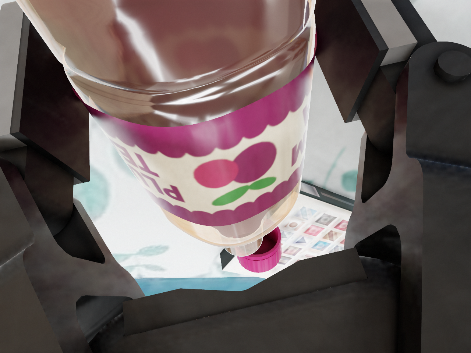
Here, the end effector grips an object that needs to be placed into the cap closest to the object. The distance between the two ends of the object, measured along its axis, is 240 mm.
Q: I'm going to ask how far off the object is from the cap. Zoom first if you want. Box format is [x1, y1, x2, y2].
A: [140, 100, 360, 320]
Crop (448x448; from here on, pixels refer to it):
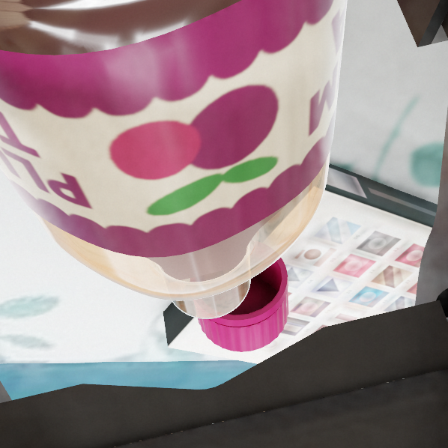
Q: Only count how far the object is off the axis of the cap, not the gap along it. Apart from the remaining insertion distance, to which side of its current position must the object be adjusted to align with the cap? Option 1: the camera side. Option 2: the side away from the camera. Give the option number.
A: 2
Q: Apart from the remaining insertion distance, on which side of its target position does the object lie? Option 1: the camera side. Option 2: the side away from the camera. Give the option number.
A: 1
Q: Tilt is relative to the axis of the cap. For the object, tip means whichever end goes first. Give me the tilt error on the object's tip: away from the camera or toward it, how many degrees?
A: Away from the camera, 12°
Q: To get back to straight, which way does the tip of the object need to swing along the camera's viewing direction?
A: Toward the camera
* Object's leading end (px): (208, 277)
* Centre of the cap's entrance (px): (238, 277)
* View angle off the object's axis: 25°
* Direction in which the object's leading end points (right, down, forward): [0.12, 0.58, 0.81]
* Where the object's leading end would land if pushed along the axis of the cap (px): (212, 295)
